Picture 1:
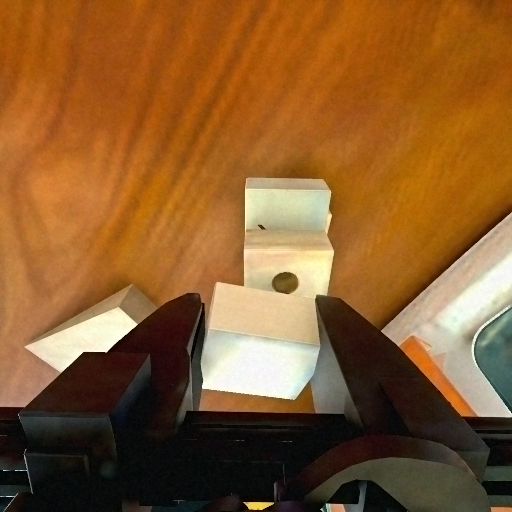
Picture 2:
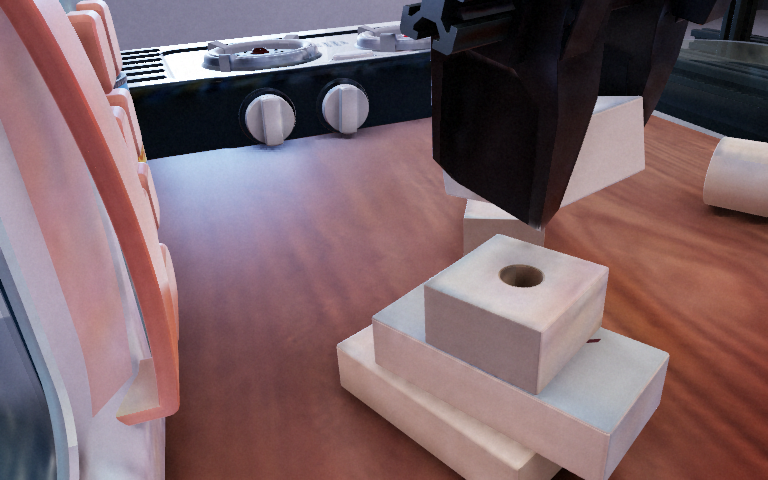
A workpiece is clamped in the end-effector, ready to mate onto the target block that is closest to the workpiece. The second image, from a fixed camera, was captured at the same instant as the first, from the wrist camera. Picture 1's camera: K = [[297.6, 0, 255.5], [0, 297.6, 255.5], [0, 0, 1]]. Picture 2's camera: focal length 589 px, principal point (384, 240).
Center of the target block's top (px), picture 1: (286, 285)
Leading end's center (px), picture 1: (258, 322)
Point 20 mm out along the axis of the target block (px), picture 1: (292, 324)
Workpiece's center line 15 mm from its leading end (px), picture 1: (258, 368)
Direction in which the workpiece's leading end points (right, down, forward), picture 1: [0.01, -0.65, 0.76]
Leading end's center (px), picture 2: (542, 182)
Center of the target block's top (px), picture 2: (517, 275)
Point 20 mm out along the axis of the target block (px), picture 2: (521, 190)
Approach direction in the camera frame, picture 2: [0.06, 0.89, 0.46]
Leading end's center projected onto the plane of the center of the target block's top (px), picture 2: (536, 256)
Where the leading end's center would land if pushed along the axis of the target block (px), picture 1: (258, 286)
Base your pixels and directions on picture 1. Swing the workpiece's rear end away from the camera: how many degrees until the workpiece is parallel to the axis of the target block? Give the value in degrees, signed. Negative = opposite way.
-9.9
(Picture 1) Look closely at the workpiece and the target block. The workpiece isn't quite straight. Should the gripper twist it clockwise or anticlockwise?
anticlockwise
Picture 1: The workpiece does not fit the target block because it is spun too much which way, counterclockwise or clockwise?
clockwise
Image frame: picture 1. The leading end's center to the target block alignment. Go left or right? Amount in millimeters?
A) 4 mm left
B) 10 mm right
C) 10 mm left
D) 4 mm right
B
